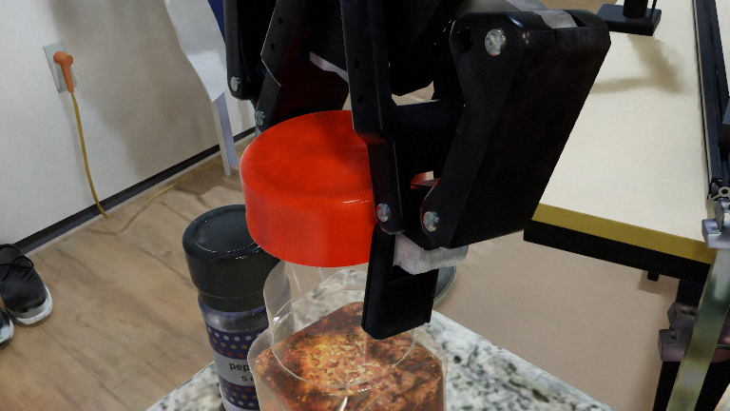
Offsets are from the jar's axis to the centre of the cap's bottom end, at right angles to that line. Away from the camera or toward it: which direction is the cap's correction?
Away from the camera.
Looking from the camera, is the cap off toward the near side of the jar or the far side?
Near side
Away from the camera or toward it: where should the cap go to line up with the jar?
Away from it
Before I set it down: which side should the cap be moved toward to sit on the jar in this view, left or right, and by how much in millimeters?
Left, 2.8 millimeters
